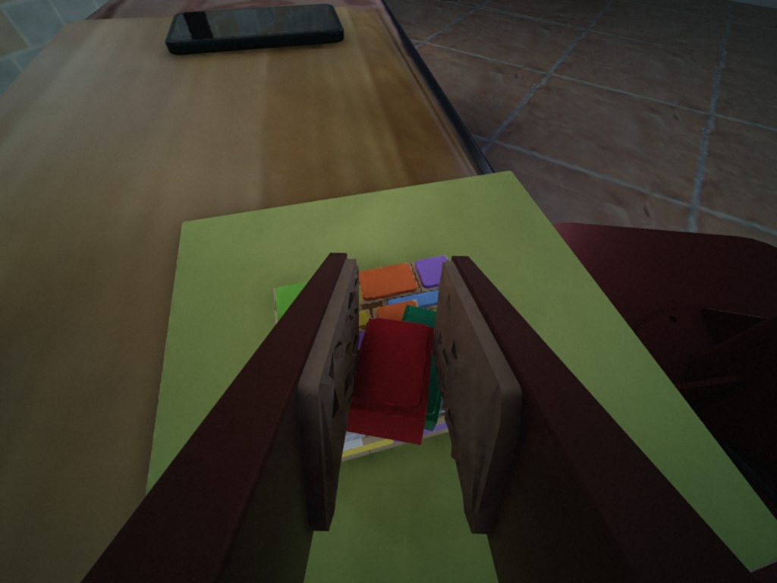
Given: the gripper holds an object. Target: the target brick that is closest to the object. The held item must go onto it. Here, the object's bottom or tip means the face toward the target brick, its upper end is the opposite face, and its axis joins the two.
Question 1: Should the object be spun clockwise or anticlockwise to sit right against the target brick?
clockwise
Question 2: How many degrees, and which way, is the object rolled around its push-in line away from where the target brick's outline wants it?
6° counterclockwise.
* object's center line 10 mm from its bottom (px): [393, 361]
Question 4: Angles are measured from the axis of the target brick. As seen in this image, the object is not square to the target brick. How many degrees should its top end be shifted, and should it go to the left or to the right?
3 degrees, to the right
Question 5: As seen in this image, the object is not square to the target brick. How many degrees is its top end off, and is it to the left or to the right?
3 degrees, to the left
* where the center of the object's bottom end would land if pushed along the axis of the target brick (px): [391, 399]
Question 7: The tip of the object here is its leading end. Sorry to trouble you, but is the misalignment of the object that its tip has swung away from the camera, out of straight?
No
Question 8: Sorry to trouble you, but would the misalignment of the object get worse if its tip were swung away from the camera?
No
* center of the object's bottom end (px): [392, 388]
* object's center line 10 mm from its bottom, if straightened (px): [393, 372]
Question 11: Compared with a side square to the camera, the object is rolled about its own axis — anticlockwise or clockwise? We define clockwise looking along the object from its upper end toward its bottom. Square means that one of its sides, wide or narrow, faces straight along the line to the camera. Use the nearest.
clockwise
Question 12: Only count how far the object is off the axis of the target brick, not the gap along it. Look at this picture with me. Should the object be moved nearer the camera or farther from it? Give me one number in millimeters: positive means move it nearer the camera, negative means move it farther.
-13.4 mm
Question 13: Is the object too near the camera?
Yes
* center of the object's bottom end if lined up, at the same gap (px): [423, 340]
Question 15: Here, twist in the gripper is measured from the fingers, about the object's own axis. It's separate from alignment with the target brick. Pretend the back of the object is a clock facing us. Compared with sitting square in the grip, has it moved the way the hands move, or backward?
It has moved the way the hands move, 9°.
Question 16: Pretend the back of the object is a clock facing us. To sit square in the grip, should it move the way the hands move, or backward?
It should move backward, 9°.
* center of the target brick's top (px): [420, 354]
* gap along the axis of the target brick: 8.5 mm
